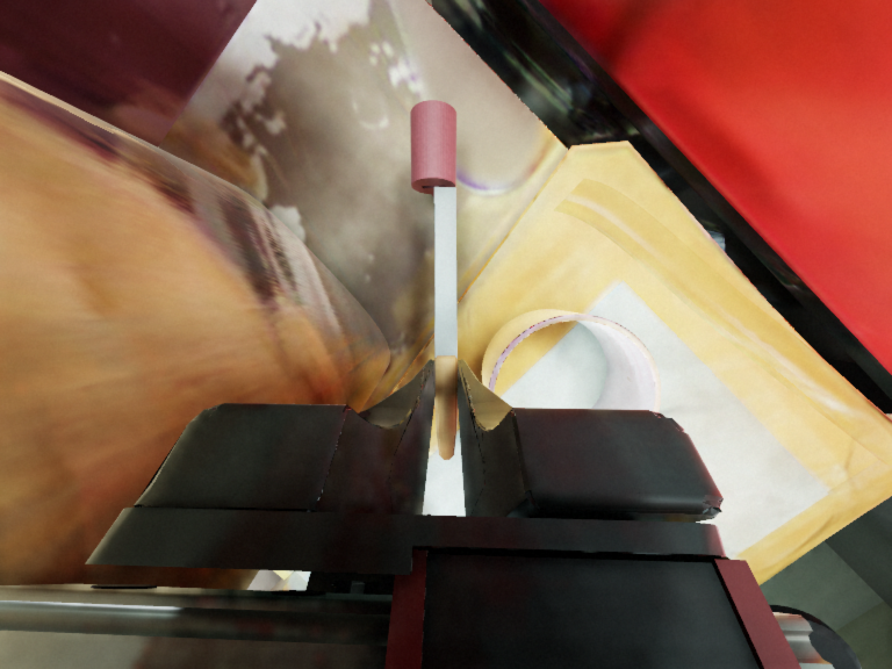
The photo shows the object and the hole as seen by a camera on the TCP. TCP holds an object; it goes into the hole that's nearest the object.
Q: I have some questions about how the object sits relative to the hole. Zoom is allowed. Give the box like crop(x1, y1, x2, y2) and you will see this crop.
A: crop(390, 160, 510, 280)
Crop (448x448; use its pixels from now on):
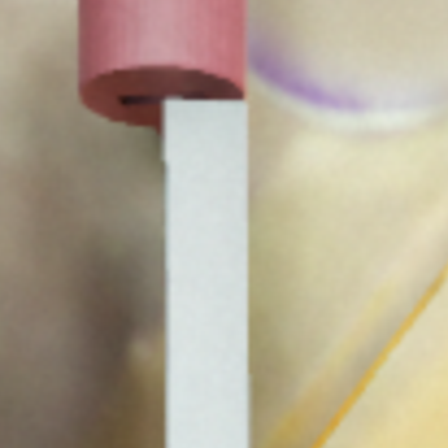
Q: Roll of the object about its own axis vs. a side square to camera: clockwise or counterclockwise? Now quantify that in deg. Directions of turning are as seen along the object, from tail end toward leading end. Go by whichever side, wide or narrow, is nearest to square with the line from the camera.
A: Clockwise, 4°
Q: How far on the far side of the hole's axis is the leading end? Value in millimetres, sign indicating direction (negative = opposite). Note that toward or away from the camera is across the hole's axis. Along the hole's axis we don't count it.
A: -5.0
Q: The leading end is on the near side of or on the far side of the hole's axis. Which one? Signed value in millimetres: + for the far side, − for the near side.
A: -5.0
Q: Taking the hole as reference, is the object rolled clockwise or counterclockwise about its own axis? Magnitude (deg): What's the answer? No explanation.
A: Clockwise, 13°
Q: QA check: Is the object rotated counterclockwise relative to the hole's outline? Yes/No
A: No
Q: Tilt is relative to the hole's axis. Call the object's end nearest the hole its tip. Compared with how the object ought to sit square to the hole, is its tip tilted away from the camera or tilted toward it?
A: Away from the camera
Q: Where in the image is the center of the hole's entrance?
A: (162, 99)
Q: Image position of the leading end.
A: (205, 103)
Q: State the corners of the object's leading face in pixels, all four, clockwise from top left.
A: (164, 97), (246, 100), (244, 109), (163, 107)
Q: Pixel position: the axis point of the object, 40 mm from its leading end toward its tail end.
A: (206, 383)
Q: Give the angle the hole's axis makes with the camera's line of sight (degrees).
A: 71°
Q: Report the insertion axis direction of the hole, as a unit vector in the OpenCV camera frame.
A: [0.01, -0.99, -0.14]
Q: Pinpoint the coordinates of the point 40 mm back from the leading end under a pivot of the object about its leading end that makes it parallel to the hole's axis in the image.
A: (203, 392)
